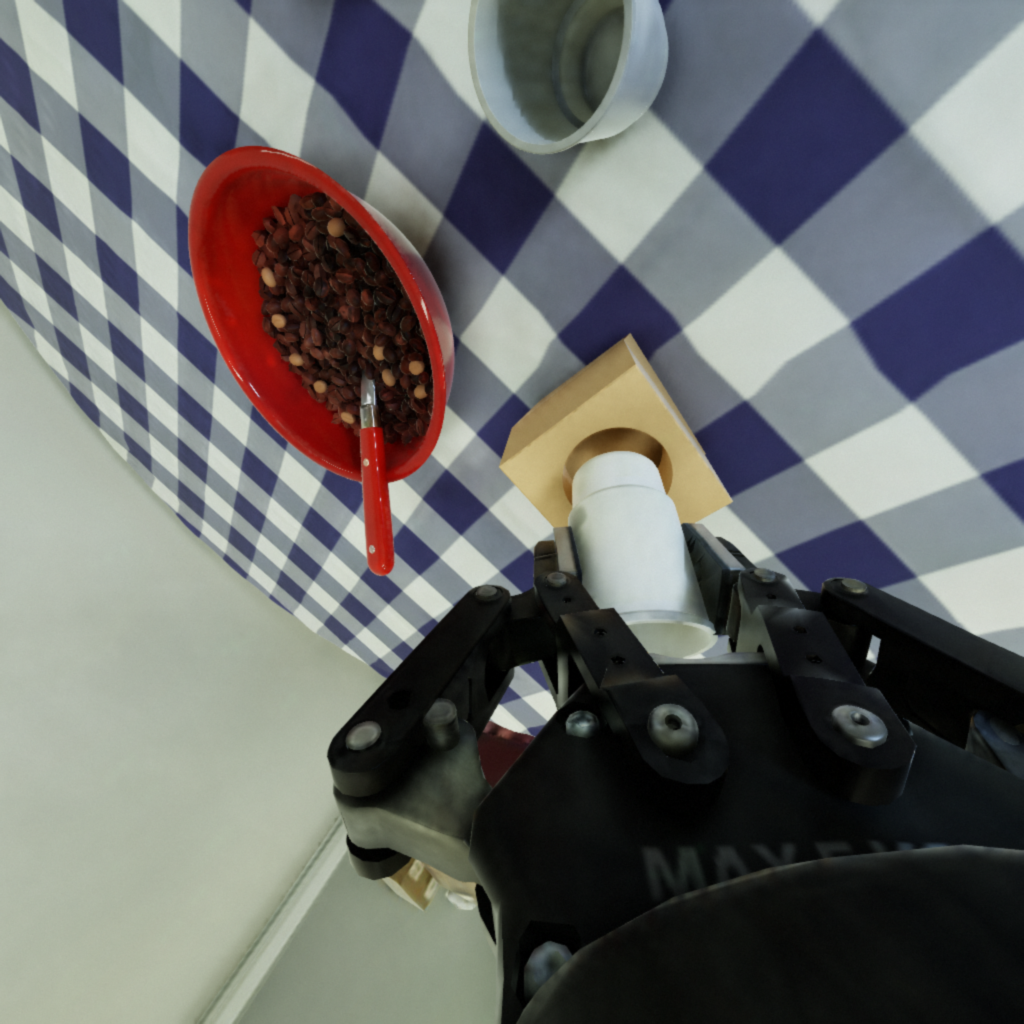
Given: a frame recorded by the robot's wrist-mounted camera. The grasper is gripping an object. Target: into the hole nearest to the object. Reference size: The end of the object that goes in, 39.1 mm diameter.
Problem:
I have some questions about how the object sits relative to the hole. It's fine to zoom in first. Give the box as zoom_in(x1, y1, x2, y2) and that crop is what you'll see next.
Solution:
zoom_in(490, 360, 910, 780)
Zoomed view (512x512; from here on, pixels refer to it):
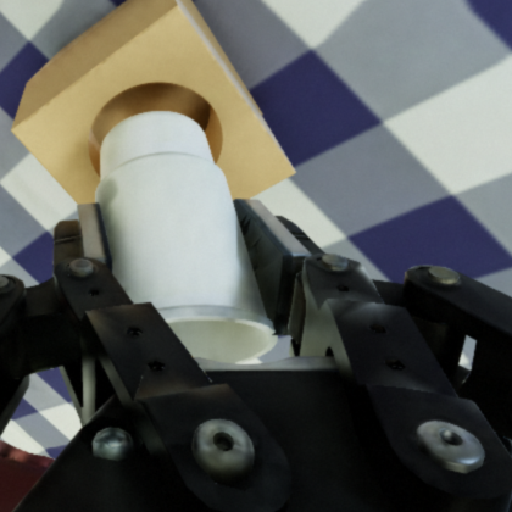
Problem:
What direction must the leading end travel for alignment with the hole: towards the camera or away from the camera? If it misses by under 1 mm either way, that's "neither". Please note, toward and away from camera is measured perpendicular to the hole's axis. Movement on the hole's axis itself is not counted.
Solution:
Away
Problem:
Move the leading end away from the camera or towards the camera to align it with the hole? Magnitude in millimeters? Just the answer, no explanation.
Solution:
Away, 5.8 mm
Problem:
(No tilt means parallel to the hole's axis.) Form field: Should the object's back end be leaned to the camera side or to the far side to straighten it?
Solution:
The back end should be leaned 26° to the camera side.
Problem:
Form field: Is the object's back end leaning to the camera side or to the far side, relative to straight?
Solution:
The back end leans 26° to the far side.
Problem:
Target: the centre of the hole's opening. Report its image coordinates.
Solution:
[154, 144]
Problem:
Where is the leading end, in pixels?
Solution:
[150, 138]
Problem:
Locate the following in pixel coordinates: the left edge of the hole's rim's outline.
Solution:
[89, 156]
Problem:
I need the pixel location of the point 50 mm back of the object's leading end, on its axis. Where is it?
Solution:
[173, 280]
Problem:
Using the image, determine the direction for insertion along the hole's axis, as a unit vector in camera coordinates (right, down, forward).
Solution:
[0.12, -0.50, 0.86]
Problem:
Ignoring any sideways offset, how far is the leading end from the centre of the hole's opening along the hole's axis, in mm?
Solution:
6.4 mm
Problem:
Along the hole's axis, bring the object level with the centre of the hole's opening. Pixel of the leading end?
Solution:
[149, 129]
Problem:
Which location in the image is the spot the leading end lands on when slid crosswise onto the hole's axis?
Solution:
[155, 153]
